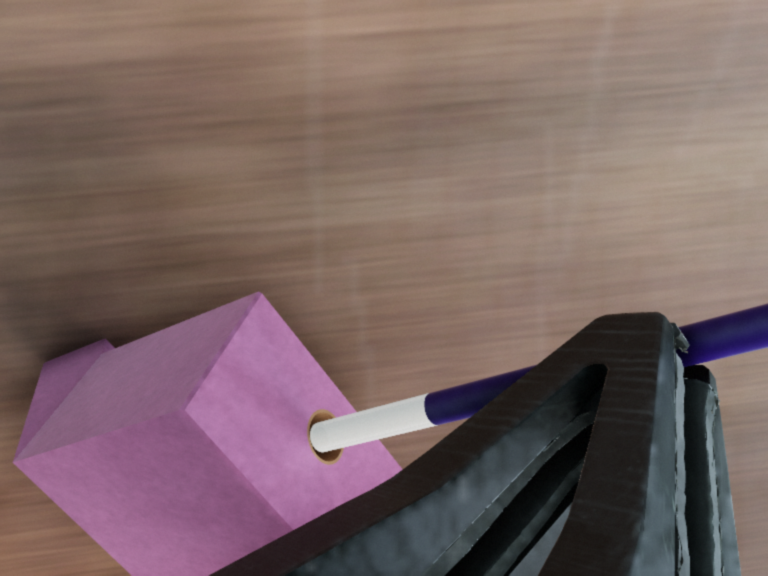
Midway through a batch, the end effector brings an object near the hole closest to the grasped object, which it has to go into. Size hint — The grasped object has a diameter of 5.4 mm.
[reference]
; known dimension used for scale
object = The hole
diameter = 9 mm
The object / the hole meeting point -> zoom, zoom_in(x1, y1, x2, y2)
zoom_in(240, 320, 440, 520)
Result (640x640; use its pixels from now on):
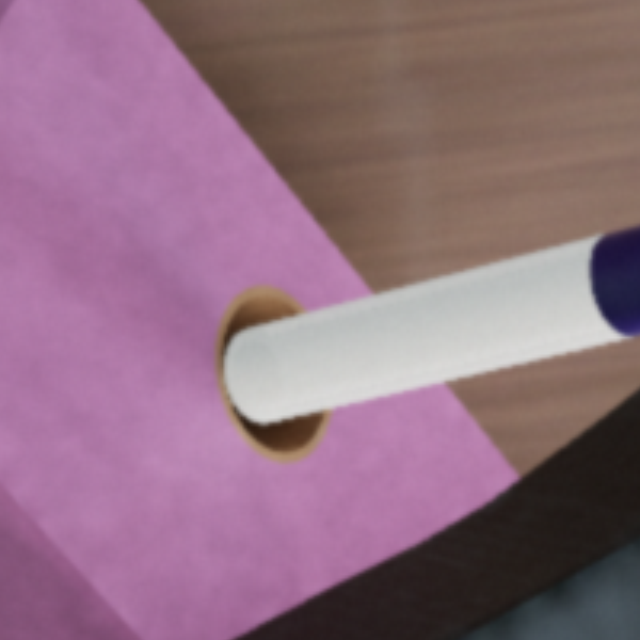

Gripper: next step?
Tilt the object's tail end 3 deg to the far side, pivoting on its leading end. Shift the object 3 mm to the far side. Then push it straight in.

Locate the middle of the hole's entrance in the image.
[275, 373]

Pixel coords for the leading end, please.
[258, 375]

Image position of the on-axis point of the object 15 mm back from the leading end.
[459, 325]

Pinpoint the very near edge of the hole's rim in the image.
[225, 386]

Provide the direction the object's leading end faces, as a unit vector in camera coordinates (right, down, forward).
[-0.76, 0.28, 0.59]

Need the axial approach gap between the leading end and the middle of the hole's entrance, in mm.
1

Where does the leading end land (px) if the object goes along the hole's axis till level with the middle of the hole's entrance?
[246, 378]
